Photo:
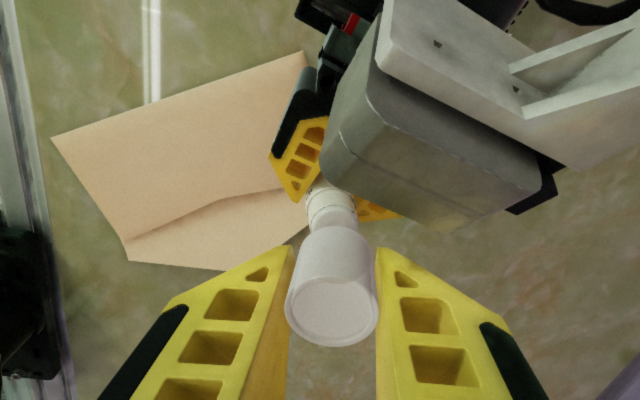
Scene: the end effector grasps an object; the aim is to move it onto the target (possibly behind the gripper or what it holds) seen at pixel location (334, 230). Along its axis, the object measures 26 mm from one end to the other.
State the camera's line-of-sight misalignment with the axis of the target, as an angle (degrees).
31

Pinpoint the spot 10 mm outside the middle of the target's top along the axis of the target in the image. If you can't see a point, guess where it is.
(336, 243)

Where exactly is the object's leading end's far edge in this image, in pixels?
(340, 286)

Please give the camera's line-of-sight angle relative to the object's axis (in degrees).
36

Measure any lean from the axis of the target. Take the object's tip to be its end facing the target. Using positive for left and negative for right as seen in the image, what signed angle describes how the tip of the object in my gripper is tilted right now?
-8°

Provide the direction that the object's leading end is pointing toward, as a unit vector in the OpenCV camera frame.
[0.09, -0.42, 0.90]

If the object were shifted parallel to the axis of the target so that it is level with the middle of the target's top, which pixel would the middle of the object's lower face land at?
(329, 218)

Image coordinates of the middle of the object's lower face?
(335, 257)

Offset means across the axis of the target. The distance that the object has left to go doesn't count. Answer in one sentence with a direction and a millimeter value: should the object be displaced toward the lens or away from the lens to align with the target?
It should be displaced 6.2 mm away from the lens.

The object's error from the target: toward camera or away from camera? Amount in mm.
Toward camera, 6.2 mm.

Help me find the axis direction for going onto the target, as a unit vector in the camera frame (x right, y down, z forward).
[-0.04, -0.43, 0.90]

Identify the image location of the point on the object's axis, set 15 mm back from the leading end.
(333, 286)

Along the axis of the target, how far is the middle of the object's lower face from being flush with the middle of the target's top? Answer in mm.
27.9 mm

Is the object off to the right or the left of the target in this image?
The left

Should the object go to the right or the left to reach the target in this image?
The right

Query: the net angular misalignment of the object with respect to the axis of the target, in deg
8

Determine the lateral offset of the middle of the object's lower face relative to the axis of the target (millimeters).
6.4
